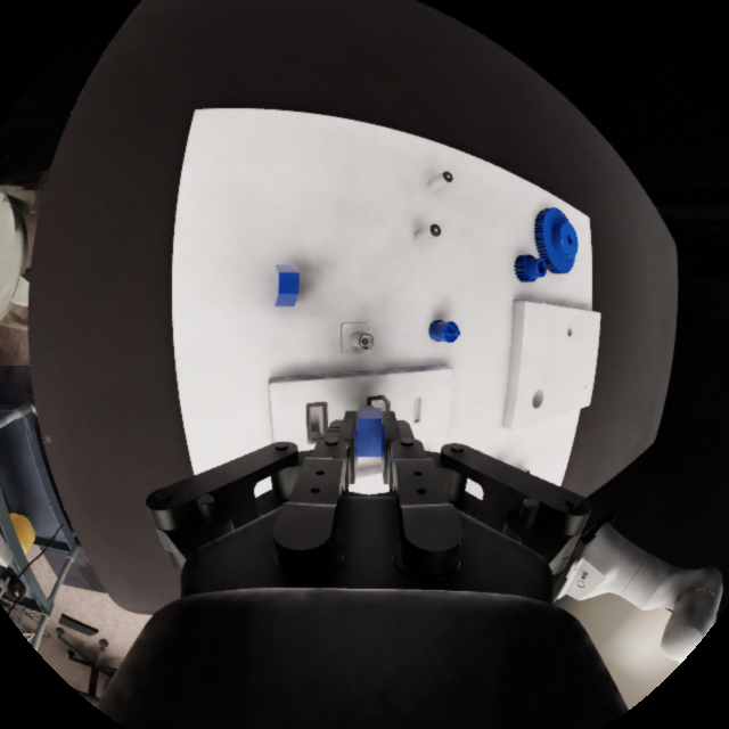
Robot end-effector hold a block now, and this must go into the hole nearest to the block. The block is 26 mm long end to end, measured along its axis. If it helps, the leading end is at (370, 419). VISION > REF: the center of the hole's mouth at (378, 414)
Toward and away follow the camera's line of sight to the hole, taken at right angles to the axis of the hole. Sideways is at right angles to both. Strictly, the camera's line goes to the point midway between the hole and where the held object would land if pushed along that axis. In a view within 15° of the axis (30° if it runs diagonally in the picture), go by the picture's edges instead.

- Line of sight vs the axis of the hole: 32 degrees
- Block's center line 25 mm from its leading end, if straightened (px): (389, 436)
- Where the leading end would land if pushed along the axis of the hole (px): (366, 416)

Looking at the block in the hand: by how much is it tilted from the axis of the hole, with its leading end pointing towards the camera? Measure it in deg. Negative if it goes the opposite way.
-17

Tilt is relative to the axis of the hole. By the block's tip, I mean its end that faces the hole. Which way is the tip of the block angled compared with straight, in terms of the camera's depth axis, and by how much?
Away from the camera, 17°

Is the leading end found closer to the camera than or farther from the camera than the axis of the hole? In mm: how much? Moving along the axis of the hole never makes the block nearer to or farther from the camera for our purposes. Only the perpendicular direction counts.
Closer, 5.8 mm

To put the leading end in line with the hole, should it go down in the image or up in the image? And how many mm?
Up, 5.1 mm

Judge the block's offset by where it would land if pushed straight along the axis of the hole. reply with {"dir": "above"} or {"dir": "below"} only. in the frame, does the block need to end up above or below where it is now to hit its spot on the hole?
{"dir": "above"}

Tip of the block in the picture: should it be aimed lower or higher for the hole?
lower

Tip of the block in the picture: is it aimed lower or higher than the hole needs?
higher
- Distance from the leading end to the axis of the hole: 7.7 mm
